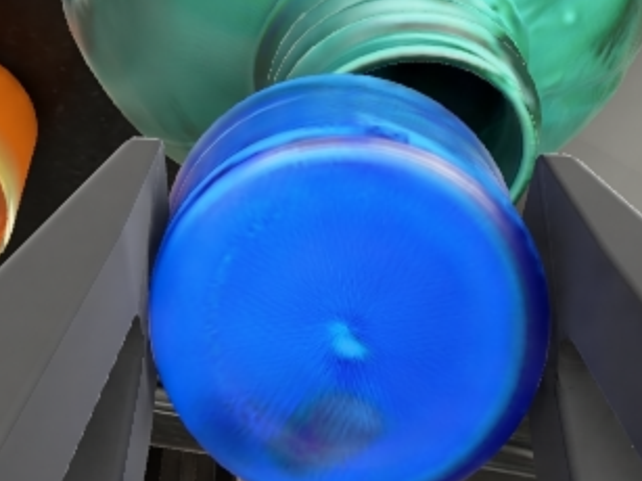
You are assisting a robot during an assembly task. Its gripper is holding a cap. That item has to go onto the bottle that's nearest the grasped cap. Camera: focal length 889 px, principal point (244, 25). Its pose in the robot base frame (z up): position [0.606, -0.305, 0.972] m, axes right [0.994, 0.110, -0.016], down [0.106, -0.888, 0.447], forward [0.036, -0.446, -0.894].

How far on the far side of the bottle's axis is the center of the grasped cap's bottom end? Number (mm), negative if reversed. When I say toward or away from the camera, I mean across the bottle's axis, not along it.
1.6
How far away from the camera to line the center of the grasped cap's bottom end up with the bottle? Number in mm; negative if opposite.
-1.6
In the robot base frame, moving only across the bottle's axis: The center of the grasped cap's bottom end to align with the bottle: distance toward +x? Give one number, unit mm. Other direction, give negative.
8.2
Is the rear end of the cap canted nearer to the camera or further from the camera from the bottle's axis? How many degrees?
Nearer, 21 degrees
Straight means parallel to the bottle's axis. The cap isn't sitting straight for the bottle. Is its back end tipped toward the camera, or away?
Toward
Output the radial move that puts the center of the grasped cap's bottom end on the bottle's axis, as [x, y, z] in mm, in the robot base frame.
[8.2, 4.4, 0.0]
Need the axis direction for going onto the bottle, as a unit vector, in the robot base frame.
[0.00, 0.00, -1.00]
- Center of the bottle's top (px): (412, 161)
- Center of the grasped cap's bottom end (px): (337, 241)
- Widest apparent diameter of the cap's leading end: 346 px
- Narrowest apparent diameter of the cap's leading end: 331 px
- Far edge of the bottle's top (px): (427, 258)
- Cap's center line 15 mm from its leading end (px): (344, 302)
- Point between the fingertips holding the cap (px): (343, 194)
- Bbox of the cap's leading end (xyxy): [167, 72, 511, 405]
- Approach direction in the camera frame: [0.02, -0.45, 0.89]
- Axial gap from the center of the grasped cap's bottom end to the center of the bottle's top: 9.1 mm
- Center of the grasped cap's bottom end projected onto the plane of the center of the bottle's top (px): (330, 187)
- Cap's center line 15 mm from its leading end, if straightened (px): (350, 358)
